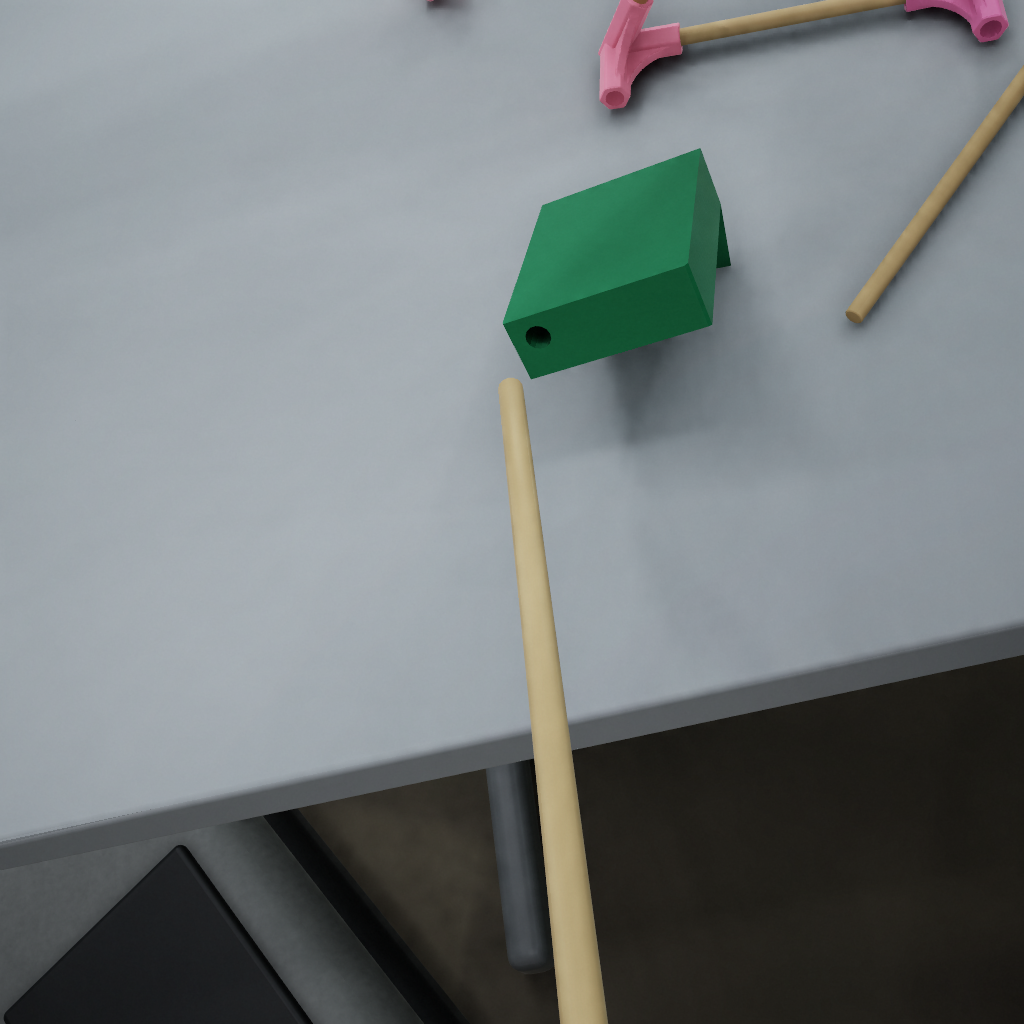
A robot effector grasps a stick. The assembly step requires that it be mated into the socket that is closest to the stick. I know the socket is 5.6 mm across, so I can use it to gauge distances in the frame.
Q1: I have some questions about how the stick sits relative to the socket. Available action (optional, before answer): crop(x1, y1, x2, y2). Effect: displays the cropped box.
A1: crop(260, 110, 640, 490)
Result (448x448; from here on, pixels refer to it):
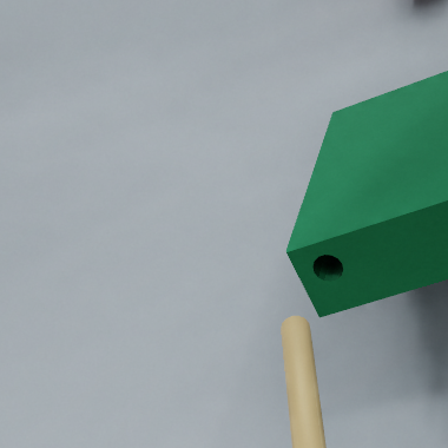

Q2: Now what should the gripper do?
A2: Swing the stick's rear end 12° left and 7° away from the camera, pivoting on its leading end. Shift the stick 3 mm right and 8 mm away from the camera. Then push it straight in.
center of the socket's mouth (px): (328, 268)
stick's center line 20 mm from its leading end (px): (303, 394)
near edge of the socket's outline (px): (331, 255)
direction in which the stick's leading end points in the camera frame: [-0.06, -0.59, 0.81]
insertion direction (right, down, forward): [0.17, -0.63, 0.75]
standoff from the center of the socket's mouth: 32 mm
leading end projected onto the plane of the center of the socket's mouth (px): (325, 227)
